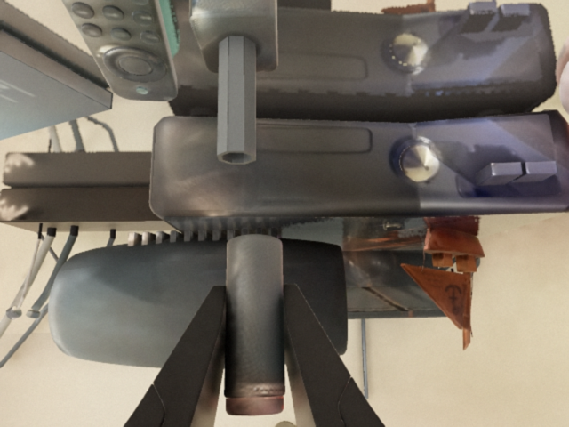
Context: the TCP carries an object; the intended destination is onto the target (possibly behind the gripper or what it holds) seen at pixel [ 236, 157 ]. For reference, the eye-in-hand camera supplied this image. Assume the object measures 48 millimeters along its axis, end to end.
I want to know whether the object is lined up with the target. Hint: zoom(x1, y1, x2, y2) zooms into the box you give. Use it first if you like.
zoom(120, 110, 410, 400)
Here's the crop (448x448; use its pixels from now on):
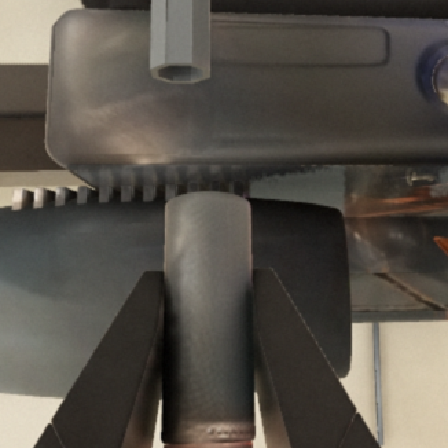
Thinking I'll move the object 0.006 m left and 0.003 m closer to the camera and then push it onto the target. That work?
Not yet. Swing the object's rear end 13° farther from the camera, pivoting on its leading end. Then make that move, and guide it straight on.
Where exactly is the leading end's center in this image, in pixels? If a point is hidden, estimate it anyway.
(208, 207)
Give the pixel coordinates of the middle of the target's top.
(180, 73)
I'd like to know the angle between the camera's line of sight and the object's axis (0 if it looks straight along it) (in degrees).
70°
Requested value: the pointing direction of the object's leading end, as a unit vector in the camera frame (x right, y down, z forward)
[-0.03, -0.91, 0.42]
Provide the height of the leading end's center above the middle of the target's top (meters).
0.027 m
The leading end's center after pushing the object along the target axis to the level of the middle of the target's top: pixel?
(208, 78)
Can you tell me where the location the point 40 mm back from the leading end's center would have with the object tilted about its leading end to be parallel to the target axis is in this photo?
(208, 418)
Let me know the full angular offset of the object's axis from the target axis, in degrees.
13°
